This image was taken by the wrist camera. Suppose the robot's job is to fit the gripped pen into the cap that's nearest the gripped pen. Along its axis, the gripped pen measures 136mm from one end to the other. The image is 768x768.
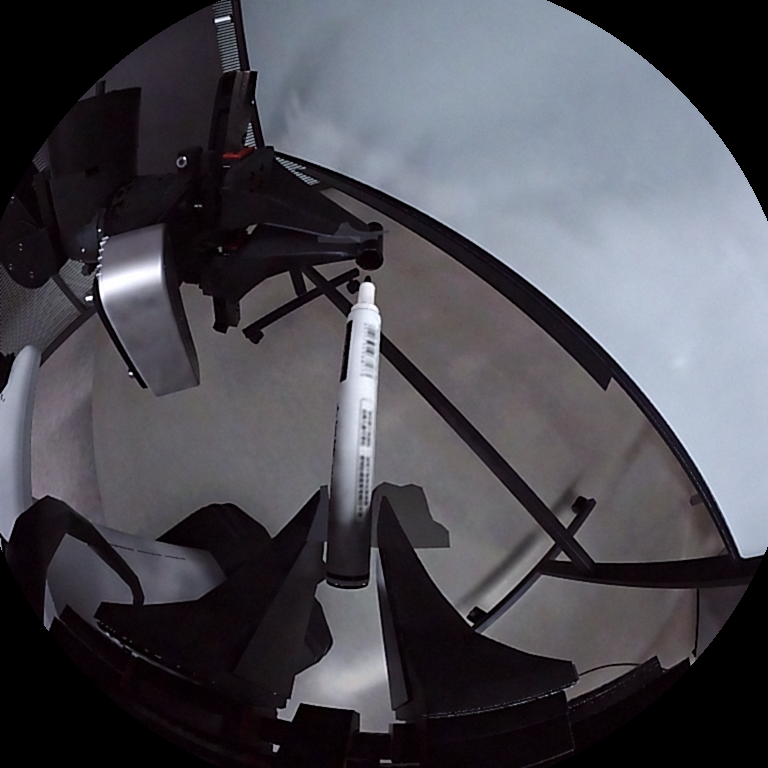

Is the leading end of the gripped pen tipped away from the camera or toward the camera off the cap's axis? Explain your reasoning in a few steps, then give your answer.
If it were straight, the gripped pen would be seen about 36° from end-on
It's seen about 46° from end-on
Its tail end leans 46 - 36 = 10° away from the camera, so its leading end points toward the camera
So: toward

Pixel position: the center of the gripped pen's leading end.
(368, 276)

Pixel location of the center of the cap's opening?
(369, 260)

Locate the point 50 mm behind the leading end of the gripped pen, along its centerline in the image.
(360, 363)

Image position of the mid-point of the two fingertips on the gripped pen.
(352, 504)

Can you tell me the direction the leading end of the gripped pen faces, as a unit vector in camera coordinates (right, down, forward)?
[0.04, -0.92, 0.39]

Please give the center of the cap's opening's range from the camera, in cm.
15.5 cm

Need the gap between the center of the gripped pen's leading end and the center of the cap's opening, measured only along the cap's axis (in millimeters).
10.3 mm

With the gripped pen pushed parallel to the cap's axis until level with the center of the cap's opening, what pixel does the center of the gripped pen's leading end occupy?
(369, 265)

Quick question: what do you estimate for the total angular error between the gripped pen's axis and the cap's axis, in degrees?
10°
